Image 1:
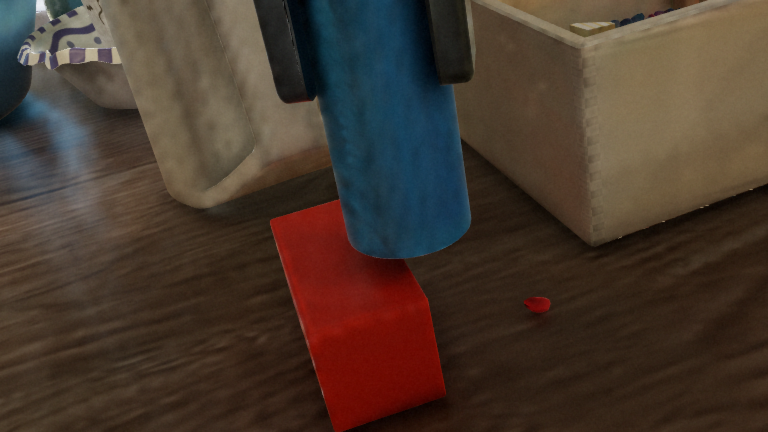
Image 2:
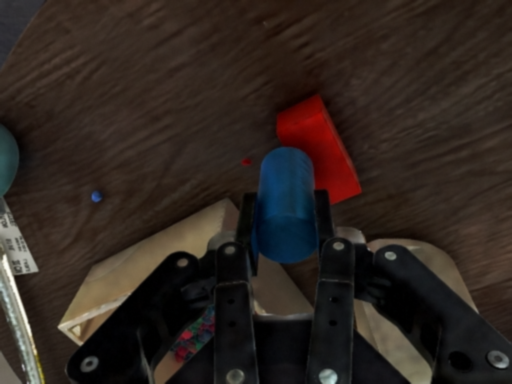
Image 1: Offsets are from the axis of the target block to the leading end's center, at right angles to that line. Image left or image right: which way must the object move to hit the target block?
Image left
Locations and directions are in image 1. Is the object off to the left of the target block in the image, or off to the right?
It's off to the right.
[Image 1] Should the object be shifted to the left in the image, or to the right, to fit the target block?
It should be shifted to the left.
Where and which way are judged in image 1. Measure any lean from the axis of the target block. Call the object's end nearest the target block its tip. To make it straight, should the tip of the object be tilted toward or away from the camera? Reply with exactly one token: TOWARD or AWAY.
AWAY
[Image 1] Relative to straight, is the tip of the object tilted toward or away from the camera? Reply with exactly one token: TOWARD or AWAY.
TOWARD
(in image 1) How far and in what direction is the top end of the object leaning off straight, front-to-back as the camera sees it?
3.1° away from the camera
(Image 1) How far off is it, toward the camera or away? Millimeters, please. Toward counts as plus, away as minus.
+6.5 mm
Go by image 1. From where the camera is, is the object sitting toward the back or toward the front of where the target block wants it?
front
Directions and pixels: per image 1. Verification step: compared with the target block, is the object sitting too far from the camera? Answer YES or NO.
NO
